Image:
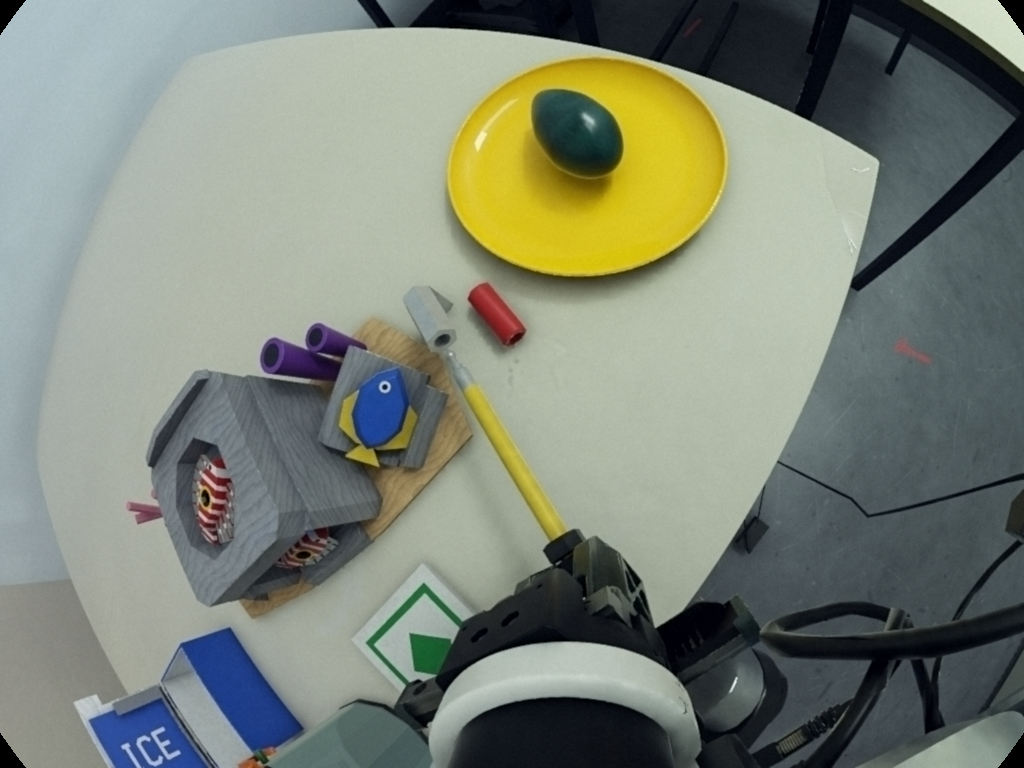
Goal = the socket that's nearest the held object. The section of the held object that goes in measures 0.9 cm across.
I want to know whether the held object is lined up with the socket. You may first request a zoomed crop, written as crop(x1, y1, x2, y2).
crop(410, 290, 510, 390)
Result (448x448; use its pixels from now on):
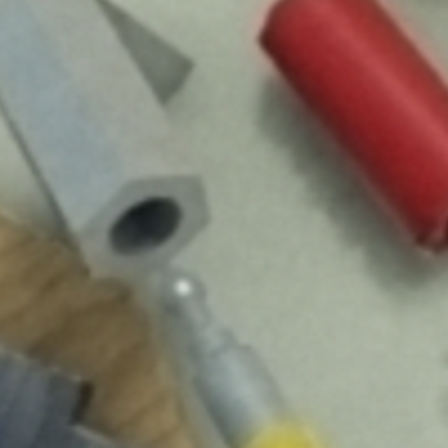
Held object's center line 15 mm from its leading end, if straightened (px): (218, 354)
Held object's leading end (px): (167, 268)
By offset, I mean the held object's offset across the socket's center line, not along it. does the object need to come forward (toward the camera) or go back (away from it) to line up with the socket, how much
back, 2.1 mm
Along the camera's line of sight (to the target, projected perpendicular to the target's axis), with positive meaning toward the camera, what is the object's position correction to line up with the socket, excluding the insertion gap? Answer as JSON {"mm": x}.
{"mm": -2.1}
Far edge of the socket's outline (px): (157, 247)
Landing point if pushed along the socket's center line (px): (138, 219)
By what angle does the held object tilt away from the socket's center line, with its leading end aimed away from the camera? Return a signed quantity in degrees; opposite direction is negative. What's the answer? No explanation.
-1
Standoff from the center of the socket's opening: 9.2 mm
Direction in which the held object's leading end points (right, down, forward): [-0.49, -0.74, 0.46]
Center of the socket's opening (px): (145, 226)
